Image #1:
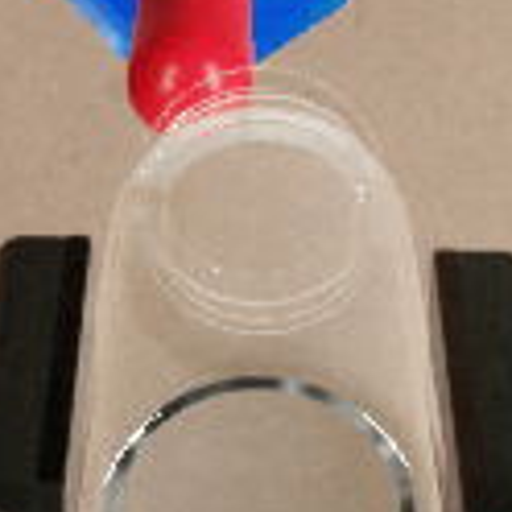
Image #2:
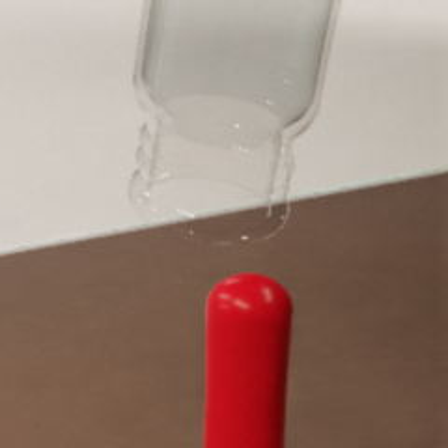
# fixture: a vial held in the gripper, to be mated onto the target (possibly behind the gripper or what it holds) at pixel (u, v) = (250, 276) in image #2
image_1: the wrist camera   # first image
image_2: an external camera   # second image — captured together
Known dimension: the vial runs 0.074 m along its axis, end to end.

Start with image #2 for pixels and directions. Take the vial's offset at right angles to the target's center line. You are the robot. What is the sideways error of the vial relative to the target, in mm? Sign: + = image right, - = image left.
-6.7 mm
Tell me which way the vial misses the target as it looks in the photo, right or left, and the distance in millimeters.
Left, 6.7 millimeters
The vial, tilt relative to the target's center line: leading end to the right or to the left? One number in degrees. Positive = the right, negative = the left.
-7.3
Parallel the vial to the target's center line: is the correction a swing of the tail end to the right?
No
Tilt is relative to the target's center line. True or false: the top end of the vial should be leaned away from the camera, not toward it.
True
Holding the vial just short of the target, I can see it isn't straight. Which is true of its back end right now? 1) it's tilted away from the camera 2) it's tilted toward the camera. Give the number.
2
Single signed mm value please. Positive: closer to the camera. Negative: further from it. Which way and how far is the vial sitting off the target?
2.8
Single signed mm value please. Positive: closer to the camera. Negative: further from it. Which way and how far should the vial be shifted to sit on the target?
-2.8
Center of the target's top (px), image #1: (188, 106)
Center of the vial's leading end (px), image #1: (259, 182)
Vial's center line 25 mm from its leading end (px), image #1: (259, 278)
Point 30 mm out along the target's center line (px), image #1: (179, 277)
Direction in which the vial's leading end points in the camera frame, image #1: [0.01, -0.31, 0.95]
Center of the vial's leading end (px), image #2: (206, 208)
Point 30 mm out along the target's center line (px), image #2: (258, 77)
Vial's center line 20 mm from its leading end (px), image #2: (228, 82)
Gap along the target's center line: 11.1 mm
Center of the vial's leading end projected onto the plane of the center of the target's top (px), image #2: (204, 281)
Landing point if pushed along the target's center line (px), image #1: (260, 123)
